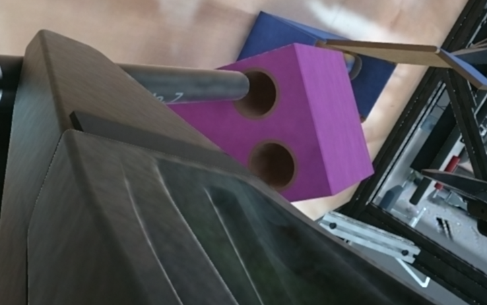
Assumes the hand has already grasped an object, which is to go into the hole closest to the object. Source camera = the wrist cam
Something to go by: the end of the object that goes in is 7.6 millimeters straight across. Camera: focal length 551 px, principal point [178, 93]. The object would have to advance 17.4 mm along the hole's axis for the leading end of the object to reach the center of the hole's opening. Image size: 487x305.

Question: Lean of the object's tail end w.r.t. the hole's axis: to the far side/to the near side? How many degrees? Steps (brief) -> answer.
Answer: If it were straight, the object would be seen about 26° from end-on
It's seen about 24° from end-on
Its tail end leans 26 - 24 = 2° to the near side, so its leading end points to the far side
=> near side, 2°
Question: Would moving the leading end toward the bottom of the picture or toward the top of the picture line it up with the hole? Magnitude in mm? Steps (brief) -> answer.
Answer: Leading end at [239, 85], hole at [254, 93]
Gap along the axis ≈ 17.4 mm
Pushed straight in, it lands at [266, 85]
Its miss has a component of 7.6 px toward the top of the picture
Scale that way ≈ 3.52 px/mm
Offset = 7.6 / 3.52 = 2.2 mm
=> down, 2.2 mm
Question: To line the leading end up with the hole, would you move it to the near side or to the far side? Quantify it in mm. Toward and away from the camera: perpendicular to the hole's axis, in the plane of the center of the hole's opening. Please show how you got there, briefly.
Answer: Leading end at [239, 85], hole at [254, 93]
Gap along the axis ≈ 17.4 mm
Pushed straight in, it lands at [266, 85]
Its miss has a component of 11.4 px to the near side
Scale that way ≈ 3.26 px/mm
Offset = 11.4 / 3.26 = 3.5 mm
=> far side, 3.5 mm
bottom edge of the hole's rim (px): [255, 116]
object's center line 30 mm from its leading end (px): [179, 85]
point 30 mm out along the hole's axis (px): [202, 94]
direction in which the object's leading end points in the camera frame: [0.51, -0.01, 0.86]
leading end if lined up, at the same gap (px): [227, 94]
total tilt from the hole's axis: 2°
